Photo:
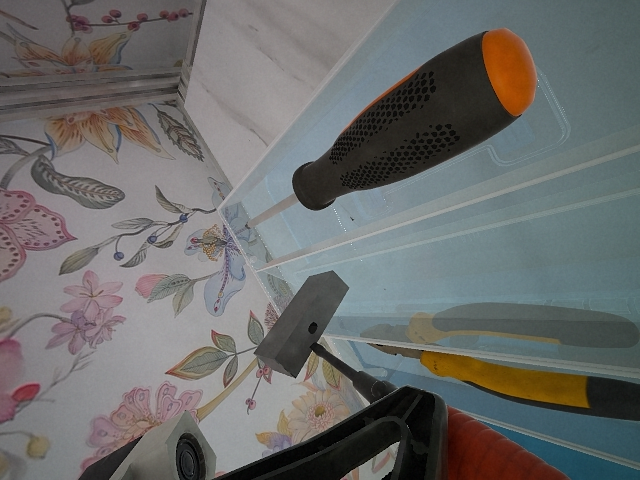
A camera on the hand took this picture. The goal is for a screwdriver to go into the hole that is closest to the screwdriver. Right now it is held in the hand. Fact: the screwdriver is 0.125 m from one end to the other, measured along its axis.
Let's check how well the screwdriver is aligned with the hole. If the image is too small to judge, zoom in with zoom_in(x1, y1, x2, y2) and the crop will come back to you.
zoom_in(270, 300, 370, 400)
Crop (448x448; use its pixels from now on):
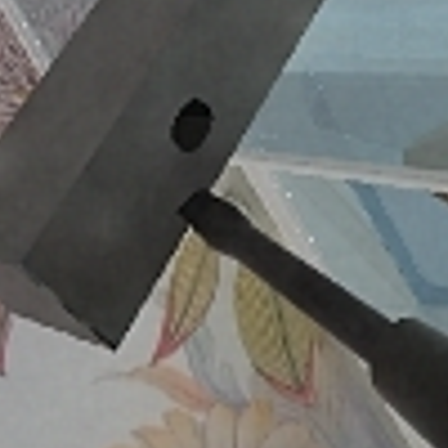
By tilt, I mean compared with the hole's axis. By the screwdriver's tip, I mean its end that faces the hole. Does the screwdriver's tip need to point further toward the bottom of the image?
Yes
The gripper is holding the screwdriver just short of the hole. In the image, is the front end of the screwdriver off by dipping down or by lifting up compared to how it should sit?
up
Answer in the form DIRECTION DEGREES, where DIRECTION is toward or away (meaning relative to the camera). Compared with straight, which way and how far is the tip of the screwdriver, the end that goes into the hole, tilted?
away 6
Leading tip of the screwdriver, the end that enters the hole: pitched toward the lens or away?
Away
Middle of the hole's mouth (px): (192, 125)
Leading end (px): (188, 201)
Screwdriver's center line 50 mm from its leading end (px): (409, 364)
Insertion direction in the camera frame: [-0.55, 0.24, 0.80]
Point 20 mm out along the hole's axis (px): (280, 129)
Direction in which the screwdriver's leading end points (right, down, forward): [-0.43, 0.06, 0.90]
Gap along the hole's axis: 0.0021 m
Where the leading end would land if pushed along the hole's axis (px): (179, 199)
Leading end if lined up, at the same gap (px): (200, 125)
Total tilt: 14 degrees
